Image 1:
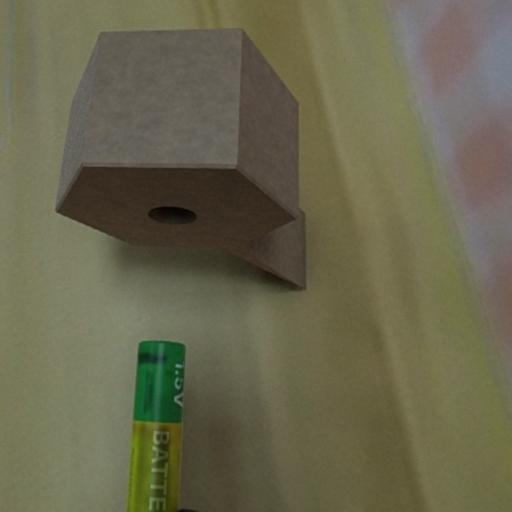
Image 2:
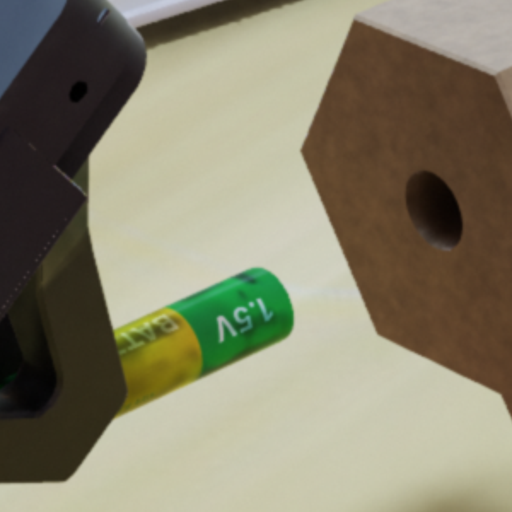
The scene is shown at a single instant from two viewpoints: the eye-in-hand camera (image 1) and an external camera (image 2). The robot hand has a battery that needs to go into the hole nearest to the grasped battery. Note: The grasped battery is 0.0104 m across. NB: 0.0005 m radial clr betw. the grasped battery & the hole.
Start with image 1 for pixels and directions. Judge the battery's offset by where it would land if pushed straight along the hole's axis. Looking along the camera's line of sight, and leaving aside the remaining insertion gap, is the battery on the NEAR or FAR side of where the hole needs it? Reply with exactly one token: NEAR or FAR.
FAR
